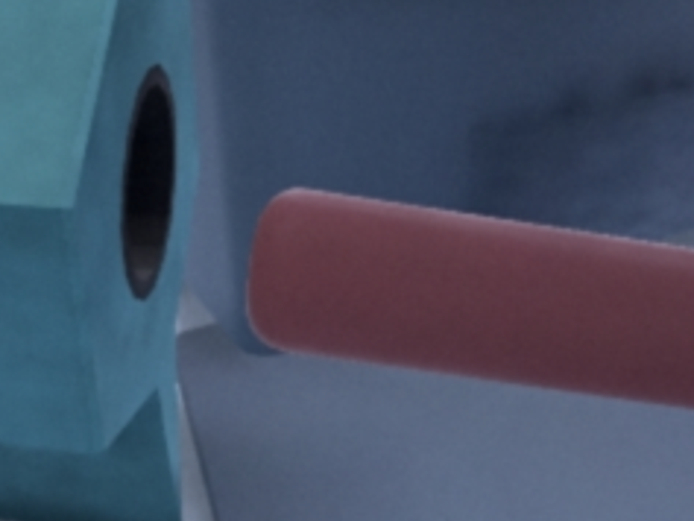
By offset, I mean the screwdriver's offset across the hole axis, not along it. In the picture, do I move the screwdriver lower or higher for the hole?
Move it higher in the picture.
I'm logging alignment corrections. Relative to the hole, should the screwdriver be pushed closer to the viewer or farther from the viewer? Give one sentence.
It should be pushed farther from the viewer.
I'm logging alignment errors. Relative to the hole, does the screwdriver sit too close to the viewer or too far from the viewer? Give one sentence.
It sits too close to the viewer.
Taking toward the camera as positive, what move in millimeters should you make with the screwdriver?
-5.2 mm
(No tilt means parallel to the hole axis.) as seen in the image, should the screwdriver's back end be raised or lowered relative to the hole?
it should be raised.
